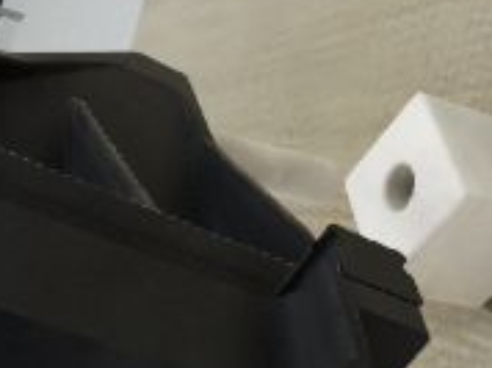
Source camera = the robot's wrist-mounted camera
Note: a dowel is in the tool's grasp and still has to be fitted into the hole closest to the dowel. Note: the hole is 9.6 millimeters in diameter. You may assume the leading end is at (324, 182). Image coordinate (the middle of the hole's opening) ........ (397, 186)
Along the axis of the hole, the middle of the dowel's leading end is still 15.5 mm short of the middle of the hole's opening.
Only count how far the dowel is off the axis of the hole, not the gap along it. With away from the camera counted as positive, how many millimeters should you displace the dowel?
-3 mm

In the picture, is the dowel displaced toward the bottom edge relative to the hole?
Yes

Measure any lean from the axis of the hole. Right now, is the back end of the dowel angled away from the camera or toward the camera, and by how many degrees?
Toward the camera, 11 degrees

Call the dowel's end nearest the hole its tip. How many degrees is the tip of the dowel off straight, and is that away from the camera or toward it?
11°, away from the camera
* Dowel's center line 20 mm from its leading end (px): (248, 164)
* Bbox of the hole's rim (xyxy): [381, 161, 412, 212]
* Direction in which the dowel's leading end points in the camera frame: [0.70, 0.32, 0.64]
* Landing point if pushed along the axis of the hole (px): (386, 198)
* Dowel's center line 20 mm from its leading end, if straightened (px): (237, 160)
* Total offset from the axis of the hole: 4 mm
